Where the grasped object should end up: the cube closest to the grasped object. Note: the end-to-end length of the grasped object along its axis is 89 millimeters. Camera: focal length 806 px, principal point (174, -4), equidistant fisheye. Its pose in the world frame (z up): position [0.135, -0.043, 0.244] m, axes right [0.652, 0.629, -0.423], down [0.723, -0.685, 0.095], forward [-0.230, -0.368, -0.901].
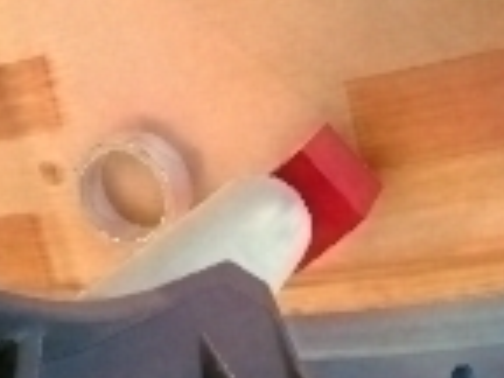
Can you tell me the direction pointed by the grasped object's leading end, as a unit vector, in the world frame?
[0.01, -0.09, -1.00]
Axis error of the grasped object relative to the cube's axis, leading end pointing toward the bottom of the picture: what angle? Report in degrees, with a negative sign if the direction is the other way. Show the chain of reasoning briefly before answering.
Leading end at (259, 224)
20 mm back along its center line: (237, 248)
If it were straight, that would be at (232, 252)
The difference has a component of 4.9 px toward the top of the picture
At about 3.65 px/mm, that's 4.9 / 3.65 = 1.3 mm
Its rear end leans asin(1.3 / 20) = 4° that way, so its leading end points toward the bottom of the picture
Final answer: 4
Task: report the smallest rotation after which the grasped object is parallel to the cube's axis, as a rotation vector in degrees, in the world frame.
[5, 0, 0]
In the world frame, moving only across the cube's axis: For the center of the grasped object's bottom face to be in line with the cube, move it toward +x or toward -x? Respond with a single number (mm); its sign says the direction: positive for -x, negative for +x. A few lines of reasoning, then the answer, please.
Move to the right ≈ 5.3 mm, along [0.72, 0.69, 0.00]
Move toward the bottom of the picture ≈ 3.0 mm, along [0.69, -0.72, 0.00]
x: 5.3 × 0.72 + 3.0 × 0.69 = 5.9 mm
Final answer: -5.9
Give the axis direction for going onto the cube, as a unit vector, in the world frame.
[0.00, 0.00, -1.00]
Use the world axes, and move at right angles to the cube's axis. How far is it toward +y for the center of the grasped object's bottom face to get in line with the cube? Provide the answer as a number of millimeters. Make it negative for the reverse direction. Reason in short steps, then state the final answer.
Move to the right ≈ 5.3 mm, along [0.72, 0.69, 0.00]
Move toward the bottom of the picture ≈ 3.0 mm, along [0.69, -0.72, 0.00]
y: 5.3 × 0.69 + 3.0 × -0.72 = 1.5 mm
Final answer: 1.5
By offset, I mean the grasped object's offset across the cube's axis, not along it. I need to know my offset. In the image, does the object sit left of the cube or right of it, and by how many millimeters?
Left of it, 5.3 mm
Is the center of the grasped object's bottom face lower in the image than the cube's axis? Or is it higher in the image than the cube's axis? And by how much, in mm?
Higher, 3.0 mm
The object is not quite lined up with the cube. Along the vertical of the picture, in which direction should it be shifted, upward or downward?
Downward
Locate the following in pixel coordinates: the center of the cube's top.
(298, 213)
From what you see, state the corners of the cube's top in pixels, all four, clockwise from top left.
(233, 206), (300, 147), (366, 220), (295, 276)
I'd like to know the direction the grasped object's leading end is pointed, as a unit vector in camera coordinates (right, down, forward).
[0.37, -0.03, 0.93]
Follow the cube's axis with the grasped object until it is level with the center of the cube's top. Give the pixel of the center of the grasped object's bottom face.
(281, 201)
